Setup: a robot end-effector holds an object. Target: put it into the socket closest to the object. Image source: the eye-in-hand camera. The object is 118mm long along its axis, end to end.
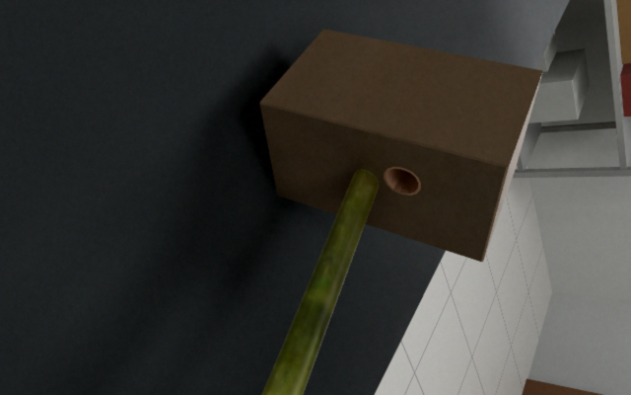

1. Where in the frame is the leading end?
[367, 178]

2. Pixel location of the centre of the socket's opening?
[402, 181]

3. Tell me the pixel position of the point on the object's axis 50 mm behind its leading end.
[295, 341]

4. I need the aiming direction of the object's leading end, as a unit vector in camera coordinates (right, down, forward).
[0.36, -0.69, 0.63]

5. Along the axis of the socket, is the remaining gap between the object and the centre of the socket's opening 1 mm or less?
yes

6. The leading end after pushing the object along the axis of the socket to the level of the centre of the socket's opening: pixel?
[368, 177]

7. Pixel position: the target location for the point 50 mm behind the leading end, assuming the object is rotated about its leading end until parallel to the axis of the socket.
[274, 336]

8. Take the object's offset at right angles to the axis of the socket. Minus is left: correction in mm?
8.3 mm

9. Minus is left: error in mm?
-8.3 mm

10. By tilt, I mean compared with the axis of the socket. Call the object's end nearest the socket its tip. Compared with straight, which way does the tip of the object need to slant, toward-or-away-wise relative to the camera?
Toward the camera

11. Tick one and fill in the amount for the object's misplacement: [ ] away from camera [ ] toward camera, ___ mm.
Away from camera, 5.0 mm

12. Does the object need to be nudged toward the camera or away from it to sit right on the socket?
Toward it

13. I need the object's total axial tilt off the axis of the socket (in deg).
5.9°
